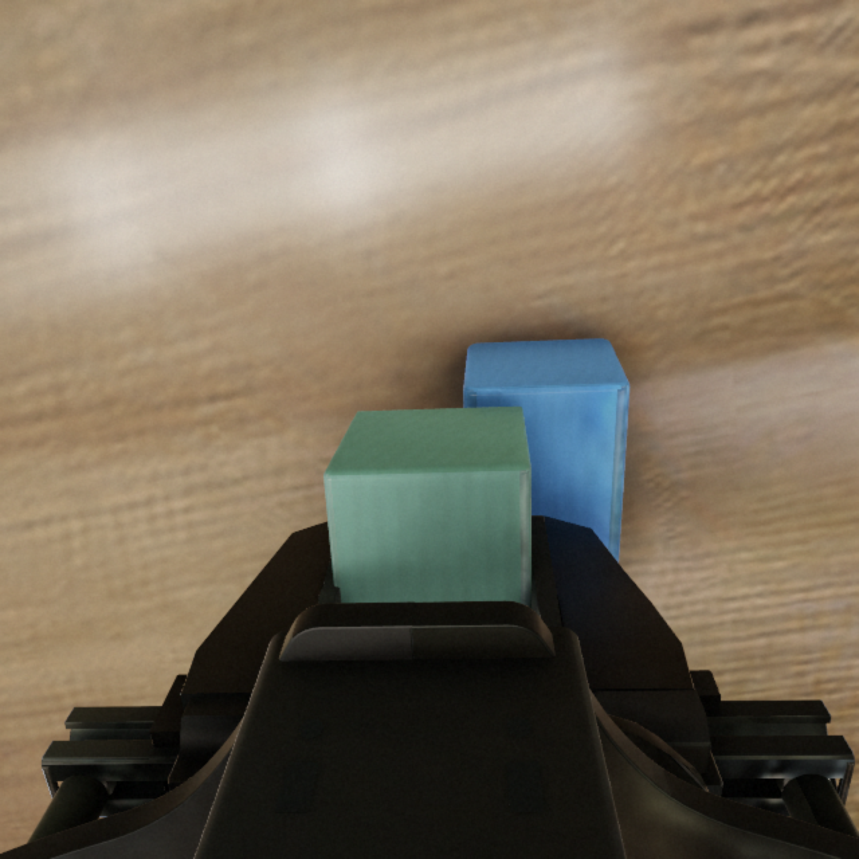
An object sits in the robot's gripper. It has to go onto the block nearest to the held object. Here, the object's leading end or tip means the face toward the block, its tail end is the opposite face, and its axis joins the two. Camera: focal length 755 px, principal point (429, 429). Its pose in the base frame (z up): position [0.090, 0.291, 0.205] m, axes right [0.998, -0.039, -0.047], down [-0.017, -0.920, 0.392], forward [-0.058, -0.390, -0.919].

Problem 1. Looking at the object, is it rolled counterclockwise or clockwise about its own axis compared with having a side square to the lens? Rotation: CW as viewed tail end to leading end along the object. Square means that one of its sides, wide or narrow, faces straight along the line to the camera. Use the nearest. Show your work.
Across its leading end, its midline runs from (367, 561) to (523, 558)
Square to the camera, that would run from (367, 556) to (523, 564)
So it's rolled about 5° counterclockwise
Final answer: Counterclockwise
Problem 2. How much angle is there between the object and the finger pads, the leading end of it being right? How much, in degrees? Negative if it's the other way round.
0
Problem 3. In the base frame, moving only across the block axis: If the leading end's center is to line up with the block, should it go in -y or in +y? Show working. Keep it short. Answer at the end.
Move right ≈ 19.4 mm, along [1.00, 0.05, 0.00]
Move away from the camera ≈ -3.2 mm, along [0.05, -1.00, 0.00]
y: 19.4 × 0.05 + -3.2 × -1.0 = 4.2 mm
Final answer: +y
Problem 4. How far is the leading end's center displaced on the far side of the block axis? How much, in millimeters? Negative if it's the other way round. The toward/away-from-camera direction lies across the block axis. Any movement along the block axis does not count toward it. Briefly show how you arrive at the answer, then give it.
Leading end at (445, 560), block at (544, 533)
Gap along the axis ≈ 2.9 mm
Pushed straight on, it lands at (445, 552)
Its miss has a component of 14.0 px away from the camera
Scale that way ≈ 4.42 px/mm
Offset = 14.0 / 4.42 = 3.2 mm
Final answer: 3.2
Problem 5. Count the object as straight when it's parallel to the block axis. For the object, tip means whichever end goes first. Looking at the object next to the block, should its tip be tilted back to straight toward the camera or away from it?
Its tip should be tilted back toward the camera.
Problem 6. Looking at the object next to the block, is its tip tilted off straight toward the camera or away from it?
Its tip is tilted off away from the camera.
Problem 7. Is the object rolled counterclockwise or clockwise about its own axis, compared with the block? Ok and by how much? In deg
0°
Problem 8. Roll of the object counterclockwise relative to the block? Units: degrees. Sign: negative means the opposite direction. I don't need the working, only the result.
0
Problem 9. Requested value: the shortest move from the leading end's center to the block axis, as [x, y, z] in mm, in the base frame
[19.2, 4.1, 0.0]
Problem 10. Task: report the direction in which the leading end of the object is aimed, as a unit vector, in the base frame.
[-0.01, -0.07, -1.00]
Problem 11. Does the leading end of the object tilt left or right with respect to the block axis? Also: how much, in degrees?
Left, 1°
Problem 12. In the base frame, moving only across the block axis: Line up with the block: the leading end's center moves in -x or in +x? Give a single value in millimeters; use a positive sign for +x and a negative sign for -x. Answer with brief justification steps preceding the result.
Move right ≈ 19.4 mm, along [1.00, 0.05, 0.00]
Move away from the camera ≈ -3.2 mm, along [0.05, -1.00, 0.00]
x: 19.4 × 1.0 + -3.2 × 0.05 = 19.2 mm
Final answer: 19.2
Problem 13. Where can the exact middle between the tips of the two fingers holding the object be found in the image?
(441, 578)
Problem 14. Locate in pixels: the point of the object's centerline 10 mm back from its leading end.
(443, 587)
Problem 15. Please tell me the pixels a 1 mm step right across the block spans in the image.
5.2
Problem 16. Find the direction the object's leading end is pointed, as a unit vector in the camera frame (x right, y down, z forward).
[0.04, -0.32, 0.95]
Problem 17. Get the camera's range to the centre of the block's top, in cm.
14.9 cm
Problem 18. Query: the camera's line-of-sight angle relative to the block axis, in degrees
31°
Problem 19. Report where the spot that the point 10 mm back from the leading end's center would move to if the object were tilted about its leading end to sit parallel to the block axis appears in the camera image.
(443, 590)
